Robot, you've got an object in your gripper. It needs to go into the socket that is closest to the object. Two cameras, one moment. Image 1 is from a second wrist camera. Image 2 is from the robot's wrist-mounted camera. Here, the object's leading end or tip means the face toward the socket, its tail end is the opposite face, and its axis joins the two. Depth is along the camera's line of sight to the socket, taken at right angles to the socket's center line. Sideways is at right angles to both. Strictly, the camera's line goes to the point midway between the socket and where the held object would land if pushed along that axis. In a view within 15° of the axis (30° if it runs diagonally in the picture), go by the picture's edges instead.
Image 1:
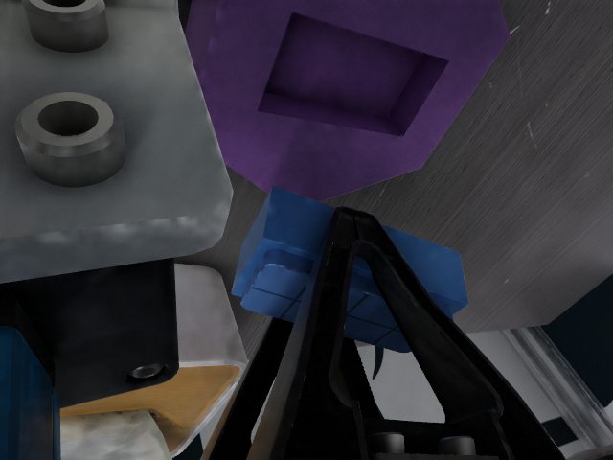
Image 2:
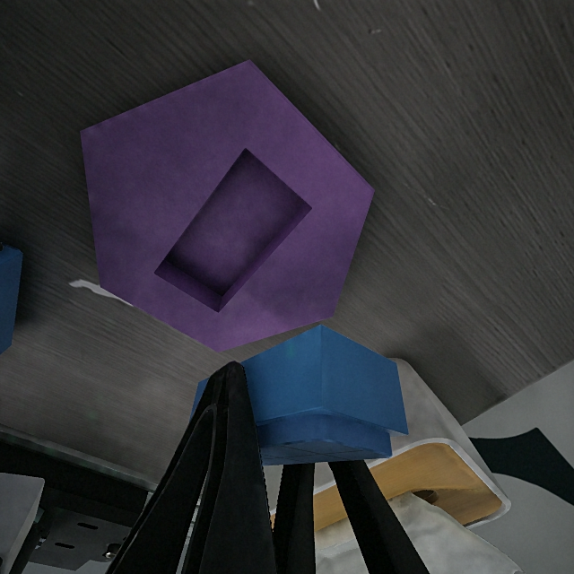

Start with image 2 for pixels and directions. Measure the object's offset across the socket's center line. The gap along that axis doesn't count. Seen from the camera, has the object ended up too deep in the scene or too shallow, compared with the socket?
Too deep
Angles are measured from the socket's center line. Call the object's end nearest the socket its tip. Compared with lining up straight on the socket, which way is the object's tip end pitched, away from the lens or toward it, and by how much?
Toward the lens, 24.1°
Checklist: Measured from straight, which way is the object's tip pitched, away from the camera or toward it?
The tip is pitched 24.1° toward the camera.
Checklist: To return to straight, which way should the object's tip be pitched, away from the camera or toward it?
The tip should be pitched 24.1° away from the camera.
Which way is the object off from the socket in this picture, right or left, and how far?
Right, 23.4 mm
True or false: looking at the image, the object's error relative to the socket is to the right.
True
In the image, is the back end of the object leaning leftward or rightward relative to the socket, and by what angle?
Leftward, 4.2°
